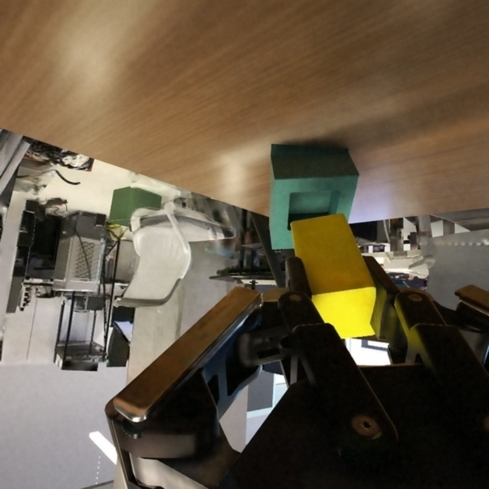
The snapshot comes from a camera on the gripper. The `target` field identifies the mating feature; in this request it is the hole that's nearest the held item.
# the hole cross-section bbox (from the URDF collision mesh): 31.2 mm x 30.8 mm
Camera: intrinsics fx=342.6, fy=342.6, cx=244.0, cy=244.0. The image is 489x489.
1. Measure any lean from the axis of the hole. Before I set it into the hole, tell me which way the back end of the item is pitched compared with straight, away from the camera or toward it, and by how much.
Toward the camera by 10°
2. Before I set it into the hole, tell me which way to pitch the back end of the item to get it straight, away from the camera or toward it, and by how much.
Away from the camera by 10°
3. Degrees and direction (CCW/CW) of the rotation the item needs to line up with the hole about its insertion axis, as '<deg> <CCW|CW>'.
10 CW
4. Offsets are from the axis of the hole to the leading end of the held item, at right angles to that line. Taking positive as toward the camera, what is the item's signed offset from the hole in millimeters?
+5 mm
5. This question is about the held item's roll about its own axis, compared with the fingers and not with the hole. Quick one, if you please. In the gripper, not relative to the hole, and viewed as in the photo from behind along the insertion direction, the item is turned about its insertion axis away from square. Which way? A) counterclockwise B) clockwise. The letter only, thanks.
A
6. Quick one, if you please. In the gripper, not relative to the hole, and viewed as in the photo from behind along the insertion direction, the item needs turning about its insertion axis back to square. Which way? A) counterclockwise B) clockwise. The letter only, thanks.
B
